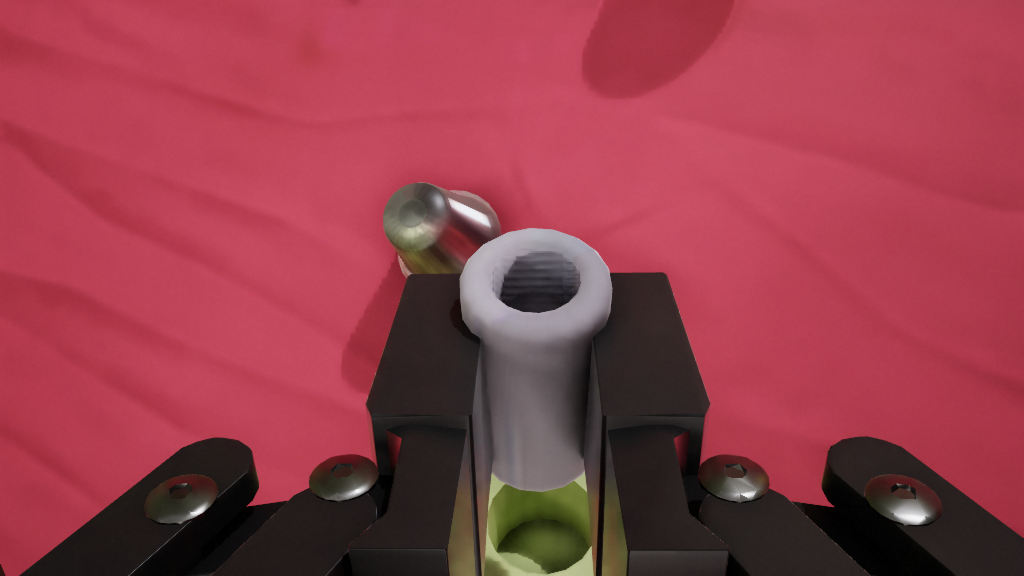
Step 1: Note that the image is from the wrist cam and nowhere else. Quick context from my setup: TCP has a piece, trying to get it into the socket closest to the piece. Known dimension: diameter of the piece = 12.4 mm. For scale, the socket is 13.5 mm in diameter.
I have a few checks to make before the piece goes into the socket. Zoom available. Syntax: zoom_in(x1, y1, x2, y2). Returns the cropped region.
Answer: zoom_in(280, 126, 730, 576)
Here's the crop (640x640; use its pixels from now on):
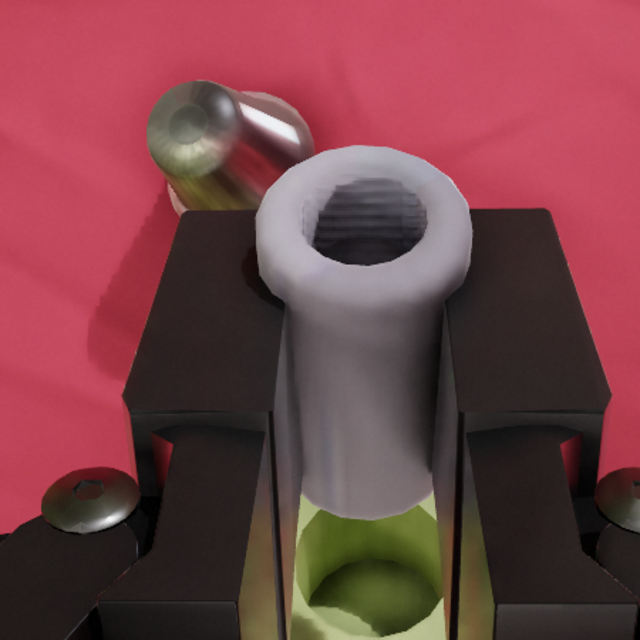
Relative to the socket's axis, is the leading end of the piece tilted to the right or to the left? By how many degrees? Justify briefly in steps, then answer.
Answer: Leading end at (365, 446)
20 mm back along its center line: (363, 269)
If it were straight, that would be at (359, 272)
The difference has a component of 4.7 px to the right
At about 16.9 px/mm, that's 4.7 / 16.9 = 0.3 mm
Its rear end leans asin(0.3 / 20) = 1° that way, so its leading end points to the left
So: 1° left
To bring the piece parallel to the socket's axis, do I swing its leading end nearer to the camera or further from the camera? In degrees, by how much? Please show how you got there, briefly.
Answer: If it were straight, the piece would be seen about 31° from end-on
It's seen about 31° from end-on
Its rear end leans 31 - 31 = 0°
So: 0°
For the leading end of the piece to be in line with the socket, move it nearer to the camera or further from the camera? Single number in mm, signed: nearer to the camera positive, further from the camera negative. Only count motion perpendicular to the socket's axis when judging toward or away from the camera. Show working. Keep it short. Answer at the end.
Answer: Leading end at (365, 446), socket at (372, 561)
Gap along the axis ≈ 22.0 mm
Pushed straight in, it lands at (370, 580)
Its miss has a component of 19.7 px nearer to the camera
Scale that way ≈ 11.02 px/mm
Offset = 19.7 / 11.02 = 1.8 mm
So: -1.8
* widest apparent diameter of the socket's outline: 157 px
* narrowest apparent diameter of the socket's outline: 145 px
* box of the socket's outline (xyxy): [294, 491, 450, 637]
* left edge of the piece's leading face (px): (278, 449)
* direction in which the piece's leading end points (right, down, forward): [0.03, 0.66, 0.75]
